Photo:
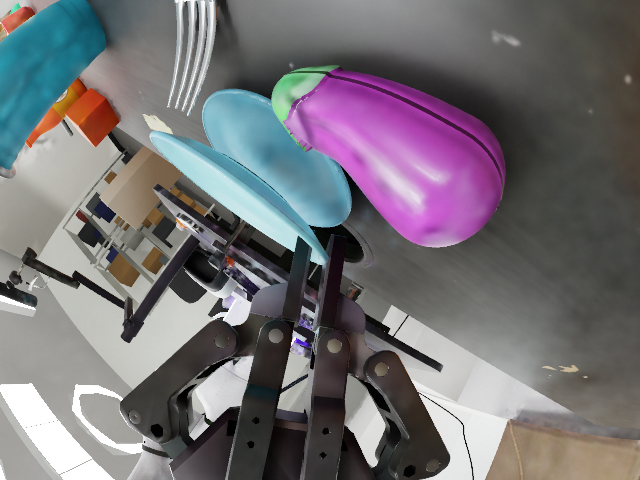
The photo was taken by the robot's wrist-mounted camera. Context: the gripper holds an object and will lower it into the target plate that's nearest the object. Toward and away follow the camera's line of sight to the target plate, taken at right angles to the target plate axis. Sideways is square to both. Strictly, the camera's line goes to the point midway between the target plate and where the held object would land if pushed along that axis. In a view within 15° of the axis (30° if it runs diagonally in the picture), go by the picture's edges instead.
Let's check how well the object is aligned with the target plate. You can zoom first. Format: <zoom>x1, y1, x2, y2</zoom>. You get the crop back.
<zoom>180, 0, 500, 320</zoom>
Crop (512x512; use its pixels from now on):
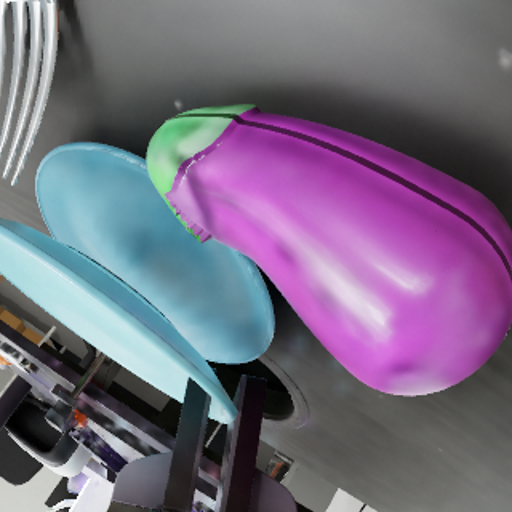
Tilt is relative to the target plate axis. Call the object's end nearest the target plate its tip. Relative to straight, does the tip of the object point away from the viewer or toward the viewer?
toward
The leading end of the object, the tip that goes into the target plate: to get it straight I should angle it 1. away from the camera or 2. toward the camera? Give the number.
1
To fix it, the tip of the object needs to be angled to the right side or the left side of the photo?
It needs to be angled to the right side.
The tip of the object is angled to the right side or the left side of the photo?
It is angled to the left side.
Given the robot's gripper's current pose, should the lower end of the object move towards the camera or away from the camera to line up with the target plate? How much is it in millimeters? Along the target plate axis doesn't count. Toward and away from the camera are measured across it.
Away, 16 mm
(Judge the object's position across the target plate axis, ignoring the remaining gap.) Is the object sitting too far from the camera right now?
No
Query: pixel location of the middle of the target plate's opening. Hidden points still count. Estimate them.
[140, 266]
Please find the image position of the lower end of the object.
[110, 295]
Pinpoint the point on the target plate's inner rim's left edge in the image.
[38, 179]
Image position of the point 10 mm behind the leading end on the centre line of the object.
[90, 323]
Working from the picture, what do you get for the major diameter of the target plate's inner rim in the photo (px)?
273 px
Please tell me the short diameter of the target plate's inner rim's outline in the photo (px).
126 px
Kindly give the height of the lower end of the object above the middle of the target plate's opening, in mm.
20 mm
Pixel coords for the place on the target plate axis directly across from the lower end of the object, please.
[103, 310]
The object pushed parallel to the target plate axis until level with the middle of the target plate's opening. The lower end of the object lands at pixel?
[152, 248]
